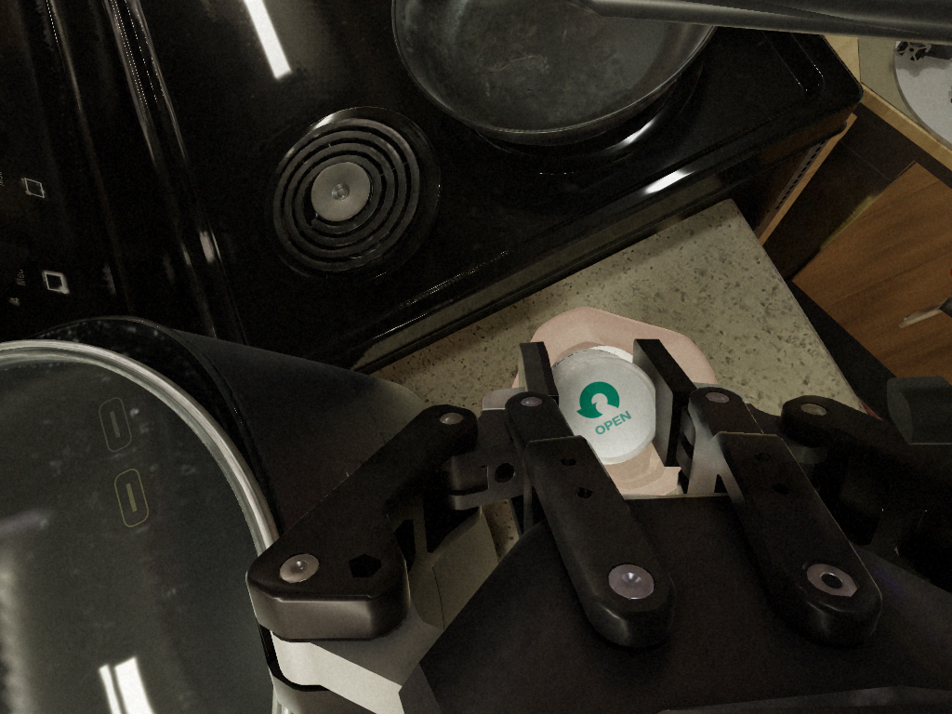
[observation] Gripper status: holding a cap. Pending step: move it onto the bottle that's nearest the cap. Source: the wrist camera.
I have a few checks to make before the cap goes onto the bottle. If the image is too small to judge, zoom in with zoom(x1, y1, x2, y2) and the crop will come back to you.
zoom(510, 320, 690, 500)
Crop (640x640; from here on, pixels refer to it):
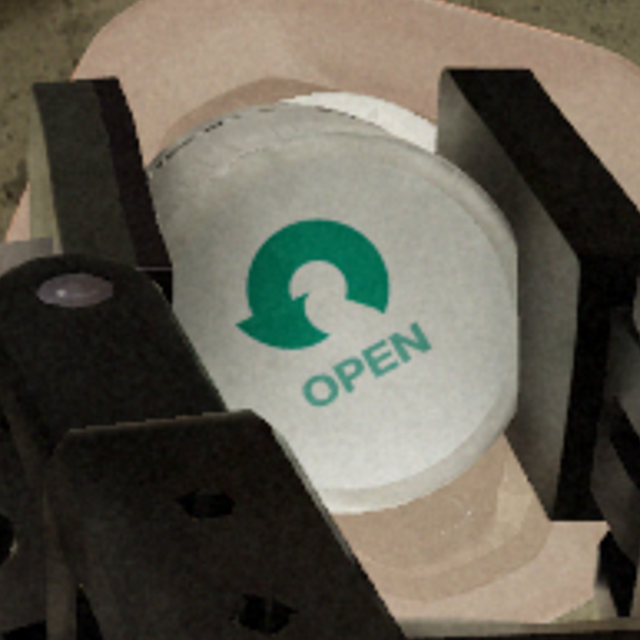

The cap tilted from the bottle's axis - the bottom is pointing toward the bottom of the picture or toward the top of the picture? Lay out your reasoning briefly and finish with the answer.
Bottom at [283, 281]
20 mm back along its center line: [330, 329]
If it were straight, that would be at [274, 258]
The difference has a component of 70.8 px toward the bottom of the picture
At about 12.97 px/mm, that's 70.8 / 12.97 = 5.5 mm
Its back end leans asin(5.5 / 20) = 16° that way, so its bottom points toward the top of the picture
Final answer: Up

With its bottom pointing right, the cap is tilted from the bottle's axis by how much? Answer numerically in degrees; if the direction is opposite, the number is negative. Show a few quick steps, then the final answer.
Bottom at [283, 281]
20 mm back along its center line: [330, 329]
If it were straight, that would be at [274, 258]
The difference has a component of 52.5 px right
At about 13.34 px/mm, that's 52.5 / 13.34 = 3.9 mm
Its back end leans asin(3.9 / 20) = 11° that way, so its bottom points left
Final answer: -11

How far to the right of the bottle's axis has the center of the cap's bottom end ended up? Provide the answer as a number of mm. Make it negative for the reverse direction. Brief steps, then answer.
Bottom at [283, 281], bottle at [327, 232]
Gap along the axis ≈ 9.0 mm
Pushed straight on, it lands at [286, 290]
Its miss has a component of 42.9 px left
Scale that way ≈ 11.2 px/mm
Offset = 42.9 / 11.2 = 3.8 mm
Final answer: -3.8

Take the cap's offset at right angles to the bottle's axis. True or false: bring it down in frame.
False

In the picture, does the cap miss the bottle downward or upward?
It misses downward in the picture.

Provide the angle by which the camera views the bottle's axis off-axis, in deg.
7°

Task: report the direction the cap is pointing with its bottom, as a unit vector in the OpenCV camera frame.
[0.03, -0.10, 0.99]
